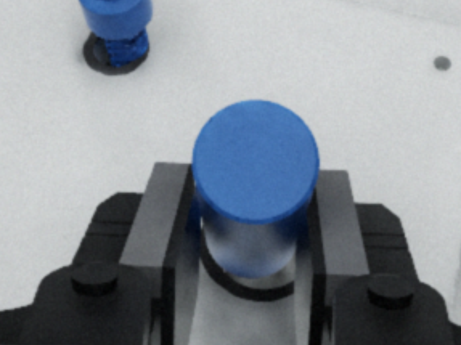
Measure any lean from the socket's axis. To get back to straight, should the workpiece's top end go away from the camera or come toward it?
Away

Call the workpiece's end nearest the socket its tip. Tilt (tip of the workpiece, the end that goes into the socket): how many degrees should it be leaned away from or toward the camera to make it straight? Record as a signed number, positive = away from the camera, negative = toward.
-15°

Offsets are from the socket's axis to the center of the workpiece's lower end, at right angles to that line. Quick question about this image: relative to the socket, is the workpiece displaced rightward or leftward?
It's displaced leftward.
